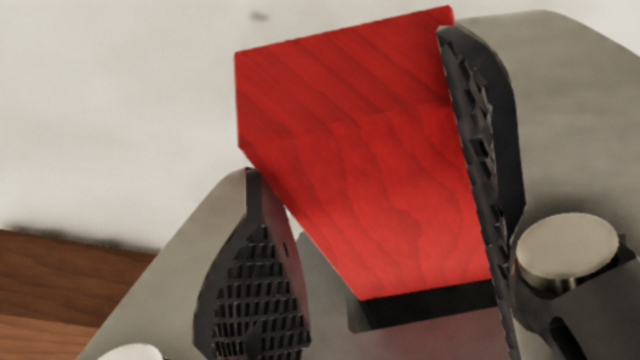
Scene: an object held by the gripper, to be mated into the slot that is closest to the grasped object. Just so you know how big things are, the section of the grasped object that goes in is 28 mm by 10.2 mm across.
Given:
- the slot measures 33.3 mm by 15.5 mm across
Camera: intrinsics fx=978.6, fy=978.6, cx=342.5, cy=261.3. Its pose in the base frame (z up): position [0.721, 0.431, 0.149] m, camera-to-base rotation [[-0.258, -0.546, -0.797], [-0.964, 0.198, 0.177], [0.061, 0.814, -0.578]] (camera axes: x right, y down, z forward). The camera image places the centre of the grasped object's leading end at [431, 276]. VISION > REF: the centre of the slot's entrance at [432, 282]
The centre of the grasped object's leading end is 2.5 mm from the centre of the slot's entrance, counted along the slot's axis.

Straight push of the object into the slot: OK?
No. Tilt the object's back end 11.5° away from the camera, pivoting on its leading end. Then slide it straight in.
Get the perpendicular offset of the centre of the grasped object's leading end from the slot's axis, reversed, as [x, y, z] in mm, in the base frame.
[0.0, 0.1, -0.4]
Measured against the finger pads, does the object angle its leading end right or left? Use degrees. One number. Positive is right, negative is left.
-0.5
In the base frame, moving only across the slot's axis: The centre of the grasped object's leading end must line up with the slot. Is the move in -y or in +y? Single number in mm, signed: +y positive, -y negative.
0
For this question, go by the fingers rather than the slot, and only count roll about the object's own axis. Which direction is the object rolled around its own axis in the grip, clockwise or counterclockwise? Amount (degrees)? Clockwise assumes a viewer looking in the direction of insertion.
clockwise, 0.7°
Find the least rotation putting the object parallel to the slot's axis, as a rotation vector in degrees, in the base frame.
[0, 12, 0]
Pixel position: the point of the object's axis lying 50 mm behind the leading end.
[374, 145]
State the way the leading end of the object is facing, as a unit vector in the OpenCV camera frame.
[0.24, 0.37, 0.90]
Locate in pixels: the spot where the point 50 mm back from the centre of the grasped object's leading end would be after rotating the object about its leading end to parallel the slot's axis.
[365, 88]
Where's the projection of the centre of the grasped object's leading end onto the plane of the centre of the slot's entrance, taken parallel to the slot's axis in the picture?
[433, 284]
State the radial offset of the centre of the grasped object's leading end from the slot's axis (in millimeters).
0 mm
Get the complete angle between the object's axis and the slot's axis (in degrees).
11.6°
